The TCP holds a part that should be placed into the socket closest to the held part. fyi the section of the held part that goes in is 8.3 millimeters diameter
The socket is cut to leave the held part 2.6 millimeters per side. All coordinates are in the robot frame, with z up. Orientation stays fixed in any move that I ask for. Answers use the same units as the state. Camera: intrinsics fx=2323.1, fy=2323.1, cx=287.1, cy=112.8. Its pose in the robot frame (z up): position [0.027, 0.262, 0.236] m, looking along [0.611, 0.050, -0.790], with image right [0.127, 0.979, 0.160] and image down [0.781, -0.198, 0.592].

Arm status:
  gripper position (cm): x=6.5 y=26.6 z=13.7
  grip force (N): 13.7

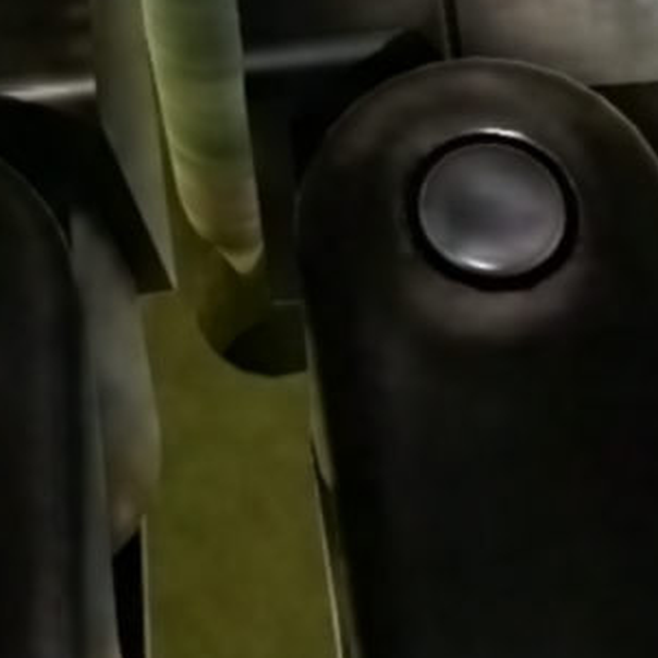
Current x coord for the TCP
6.5 cm
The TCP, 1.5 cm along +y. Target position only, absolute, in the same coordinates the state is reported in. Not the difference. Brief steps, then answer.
Now at x=6.5 y=26.6 z=13.7
Move by x=0.0 y=1.5 z=0.0
x: 6.5 + 0.0 = 6.5
y: 26.6 + 1.5 = 28.1
z: 13.7 + 0.0 = 13.7
Answer: x=6.5 y=28.1 z=13.7
